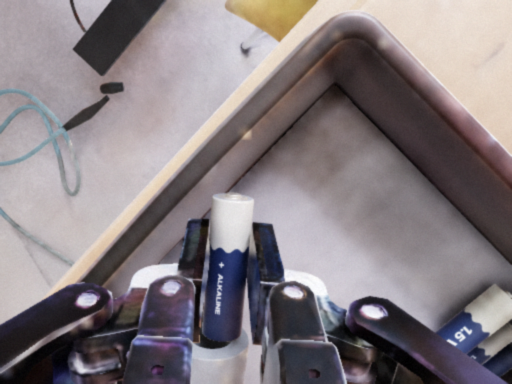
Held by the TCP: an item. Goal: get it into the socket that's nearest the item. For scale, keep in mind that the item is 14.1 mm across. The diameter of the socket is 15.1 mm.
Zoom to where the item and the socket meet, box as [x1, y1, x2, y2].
[90, 184, 290, 384]
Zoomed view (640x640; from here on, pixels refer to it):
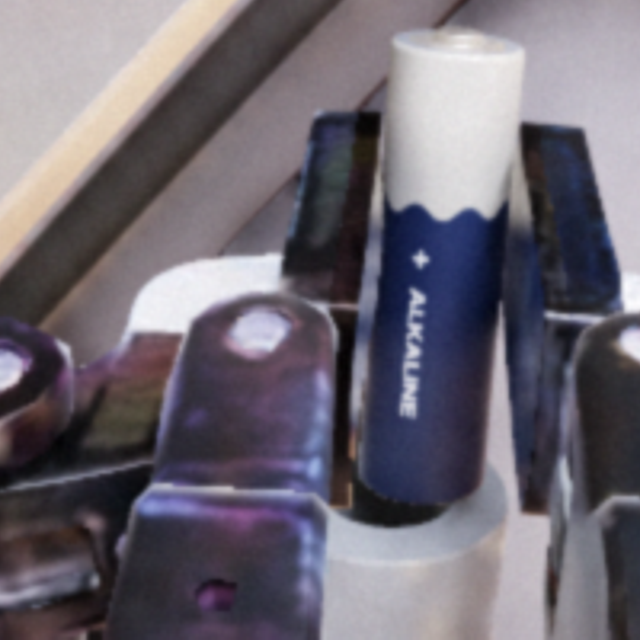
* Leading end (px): (421, 474)
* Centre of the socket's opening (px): (388, 488)
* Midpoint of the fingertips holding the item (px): (444, 201)
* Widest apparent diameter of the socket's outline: 136 px
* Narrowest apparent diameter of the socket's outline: 74 px
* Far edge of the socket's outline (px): (392, 453)
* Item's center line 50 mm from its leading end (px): (458, 34)
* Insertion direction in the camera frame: [-0.10, 0.97, 0.21]
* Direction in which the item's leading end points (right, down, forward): [-0.09, 0.98, 0.16]
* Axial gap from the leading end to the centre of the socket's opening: 1.9 mm
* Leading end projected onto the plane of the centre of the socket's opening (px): (420, 489)

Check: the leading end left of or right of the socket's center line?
Right

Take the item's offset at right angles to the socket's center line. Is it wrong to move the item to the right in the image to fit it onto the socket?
Yes

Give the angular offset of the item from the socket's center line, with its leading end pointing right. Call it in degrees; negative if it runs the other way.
0

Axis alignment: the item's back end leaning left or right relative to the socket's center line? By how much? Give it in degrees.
0 deg

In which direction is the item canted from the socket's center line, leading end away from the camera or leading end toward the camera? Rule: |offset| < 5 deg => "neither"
neither

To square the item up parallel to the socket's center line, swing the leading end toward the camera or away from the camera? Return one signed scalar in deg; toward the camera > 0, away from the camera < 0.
-3

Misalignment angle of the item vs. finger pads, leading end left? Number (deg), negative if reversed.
1
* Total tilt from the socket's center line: 3 deg
